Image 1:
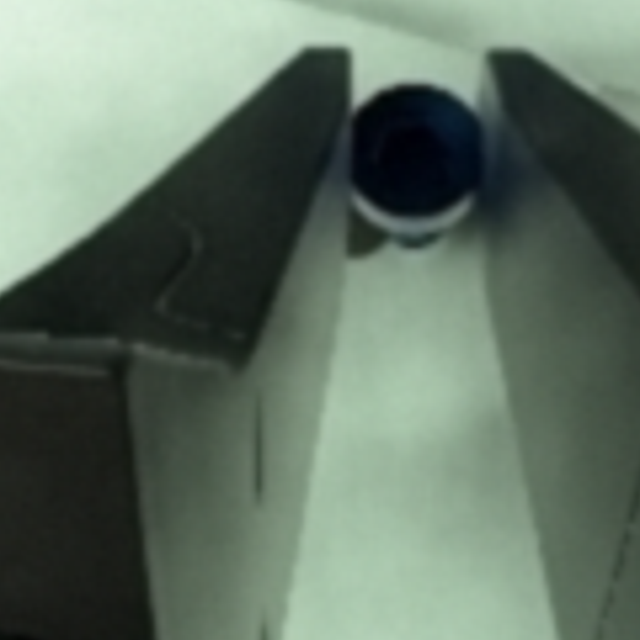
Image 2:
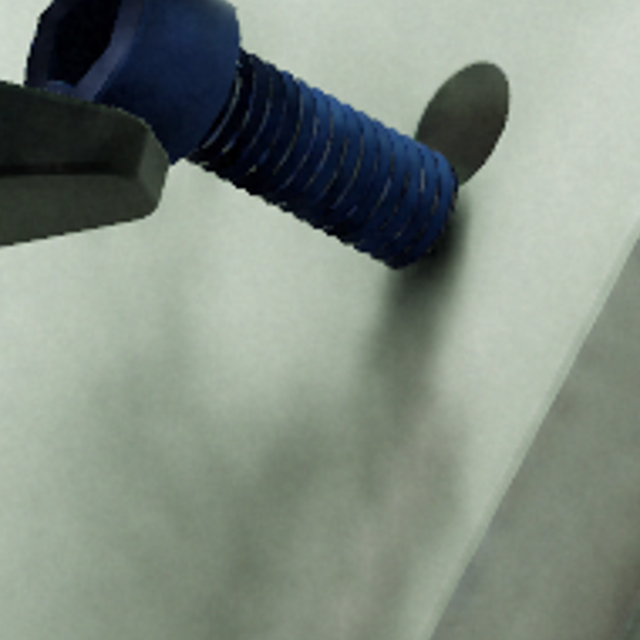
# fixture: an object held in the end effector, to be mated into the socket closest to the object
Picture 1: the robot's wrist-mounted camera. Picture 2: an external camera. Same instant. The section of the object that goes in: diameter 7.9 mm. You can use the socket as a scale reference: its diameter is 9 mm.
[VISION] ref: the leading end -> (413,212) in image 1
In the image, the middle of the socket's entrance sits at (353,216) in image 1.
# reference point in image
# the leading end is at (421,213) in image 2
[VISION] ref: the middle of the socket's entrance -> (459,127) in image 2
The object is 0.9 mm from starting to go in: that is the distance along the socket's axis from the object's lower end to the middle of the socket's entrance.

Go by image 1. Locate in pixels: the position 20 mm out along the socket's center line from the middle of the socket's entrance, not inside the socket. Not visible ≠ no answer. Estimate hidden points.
(344,165)
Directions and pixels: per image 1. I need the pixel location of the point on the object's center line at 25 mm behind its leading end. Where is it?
(413,156)
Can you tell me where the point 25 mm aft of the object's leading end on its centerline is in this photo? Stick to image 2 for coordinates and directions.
(118,53)
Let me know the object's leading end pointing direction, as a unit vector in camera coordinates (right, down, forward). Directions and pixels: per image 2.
[0.76, 0.40, 0.51]
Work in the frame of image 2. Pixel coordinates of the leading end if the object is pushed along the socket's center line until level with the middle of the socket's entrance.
(432,219)
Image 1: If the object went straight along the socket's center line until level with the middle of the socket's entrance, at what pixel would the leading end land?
(413,215)
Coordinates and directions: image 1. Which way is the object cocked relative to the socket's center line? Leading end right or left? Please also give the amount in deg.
0°
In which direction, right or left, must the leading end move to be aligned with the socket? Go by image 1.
left
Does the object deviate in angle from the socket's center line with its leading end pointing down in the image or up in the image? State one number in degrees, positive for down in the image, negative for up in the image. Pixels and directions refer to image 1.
-3
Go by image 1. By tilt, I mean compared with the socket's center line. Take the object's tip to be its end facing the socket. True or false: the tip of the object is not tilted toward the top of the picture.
False
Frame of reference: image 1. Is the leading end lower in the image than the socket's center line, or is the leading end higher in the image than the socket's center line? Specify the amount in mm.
higher, 0.1 mm
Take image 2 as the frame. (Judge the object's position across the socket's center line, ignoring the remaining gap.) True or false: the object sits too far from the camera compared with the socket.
False
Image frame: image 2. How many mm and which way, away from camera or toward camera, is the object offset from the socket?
2.4 mm toward the camera.
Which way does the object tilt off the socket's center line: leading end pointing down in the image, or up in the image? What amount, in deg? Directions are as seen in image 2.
up, 1°
